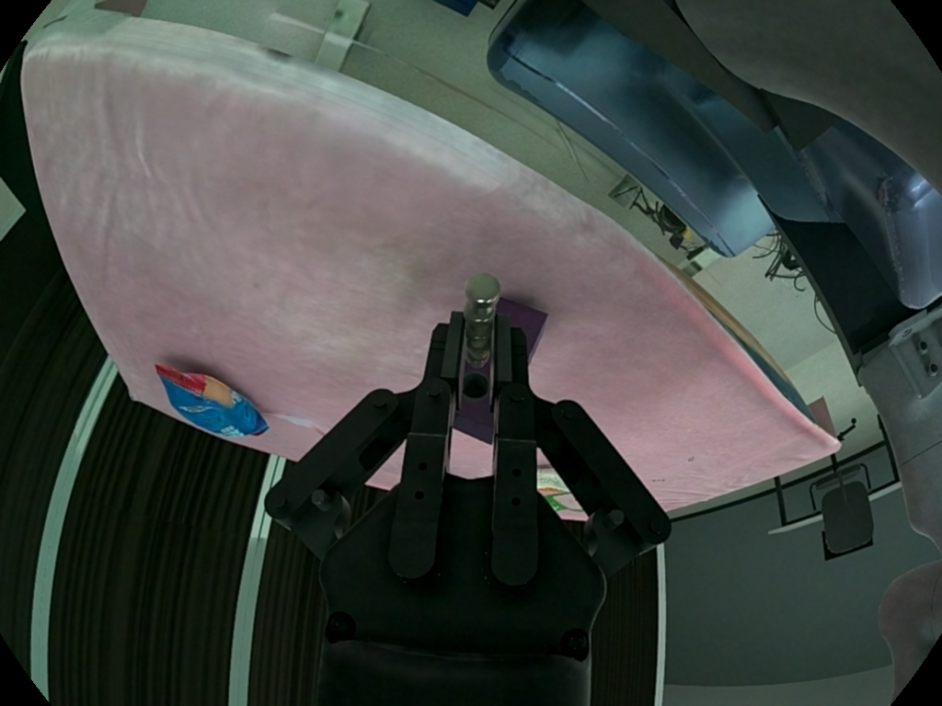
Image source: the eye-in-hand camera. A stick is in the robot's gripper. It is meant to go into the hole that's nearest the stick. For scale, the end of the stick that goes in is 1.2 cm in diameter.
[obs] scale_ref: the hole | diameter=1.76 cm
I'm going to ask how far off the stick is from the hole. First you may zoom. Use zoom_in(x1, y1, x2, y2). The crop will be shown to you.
zoom_in(400, 300, 550, 450)
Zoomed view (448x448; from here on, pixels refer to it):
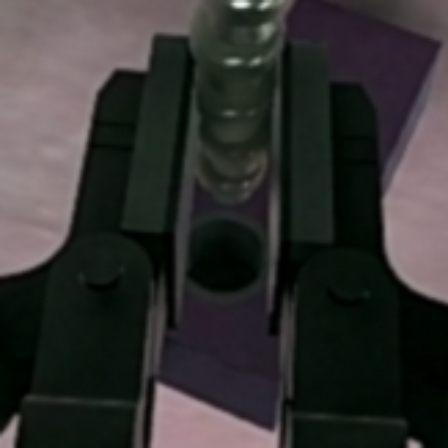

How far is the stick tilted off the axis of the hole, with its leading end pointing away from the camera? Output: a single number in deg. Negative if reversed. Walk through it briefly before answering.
If it were straight, the stick would be seen about 33° from end-on
It's seen about 17° from end-on
Its rear end leans 33 - 17 = 16° closer to the camera, so its leading end points farther from the camera
Answer: 16

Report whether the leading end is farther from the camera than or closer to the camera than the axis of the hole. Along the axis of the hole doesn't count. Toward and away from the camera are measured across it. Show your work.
Leading end at (229, 183), hole at (223, 255)
Gap along the axis ≈ 35.2 mm
Pushed straight in, it lands at (225, 276)
Its miss has a component of 20.7 px closer to the camera
Scale that way ≈ 4.24 px/mm
Offset = 20.7 / 4.24 = 4.9 mm
Answer: closer
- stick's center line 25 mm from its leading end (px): (231, 137)
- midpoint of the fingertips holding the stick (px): (236, 116)
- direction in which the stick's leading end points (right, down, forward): [0.01, 0.31, 0.95]
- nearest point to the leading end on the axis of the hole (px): (226, 161)
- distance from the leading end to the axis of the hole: 4.9 mm
